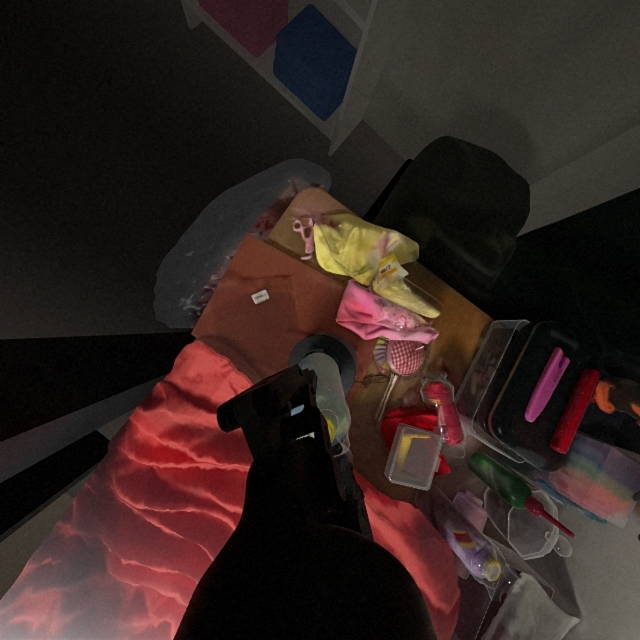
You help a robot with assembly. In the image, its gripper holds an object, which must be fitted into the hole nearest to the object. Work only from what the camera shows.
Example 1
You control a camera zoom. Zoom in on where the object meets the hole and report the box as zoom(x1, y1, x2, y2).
zoom(260, 320, 370, 430)
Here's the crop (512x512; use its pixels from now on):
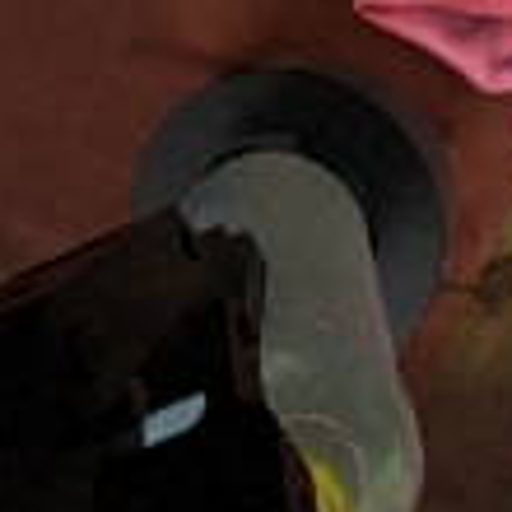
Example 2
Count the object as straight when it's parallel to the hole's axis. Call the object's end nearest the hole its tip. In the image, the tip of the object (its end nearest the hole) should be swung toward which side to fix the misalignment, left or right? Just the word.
right
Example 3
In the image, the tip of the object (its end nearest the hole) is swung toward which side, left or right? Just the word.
left
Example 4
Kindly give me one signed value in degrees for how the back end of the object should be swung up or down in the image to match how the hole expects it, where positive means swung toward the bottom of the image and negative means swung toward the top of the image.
-6°
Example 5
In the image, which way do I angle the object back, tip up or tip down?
Tip down
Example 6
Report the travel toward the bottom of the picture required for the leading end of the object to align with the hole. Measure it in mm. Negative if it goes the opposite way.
0.1
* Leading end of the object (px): [271, 239]
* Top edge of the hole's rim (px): [279, 133]
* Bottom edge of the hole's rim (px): [279, 329]
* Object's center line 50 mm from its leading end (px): [270, 321]
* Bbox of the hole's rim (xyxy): [187, 133, 377, 329]
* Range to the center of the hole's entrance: 28.2 cm
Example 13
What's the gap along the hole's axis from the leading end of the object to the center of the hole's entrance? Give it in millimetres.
Can't tell exactly at this size: roughly 2 to 31 mm. A closer look would settle it.
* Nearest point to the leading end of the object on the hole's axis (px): [271, 239]
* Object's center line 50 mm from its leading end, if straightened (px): [211, 297]
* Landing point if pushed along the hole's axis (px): [279, 230]
